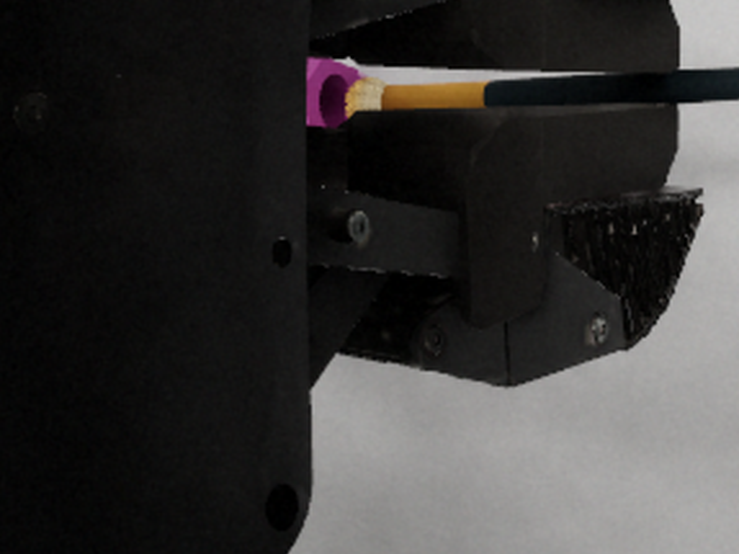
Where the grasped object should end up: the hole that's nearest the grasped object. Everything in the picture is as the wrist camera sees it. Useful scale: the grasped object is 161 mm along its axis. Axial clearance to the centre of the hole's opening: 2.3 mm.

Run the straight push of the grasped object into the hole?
Not yet. Move the grasped object 4 mm toward the camera. Then guide it straight in.
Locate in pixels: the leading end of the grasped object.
(351,103)
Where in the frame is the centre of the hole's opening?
(335,102)
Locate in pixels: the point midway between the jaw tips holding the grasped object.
(657,88)
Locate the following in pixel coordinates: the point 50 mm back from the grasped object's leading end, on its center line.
(488,96)
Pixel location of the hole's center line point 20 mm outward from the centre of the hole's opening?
(384,99)
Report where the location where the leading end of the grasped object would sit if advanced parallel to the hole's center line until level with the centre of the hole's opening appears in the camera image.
(345,103)
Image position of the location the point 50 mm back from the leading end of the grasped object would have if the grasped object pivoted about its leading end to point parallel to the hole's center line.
(487,95)
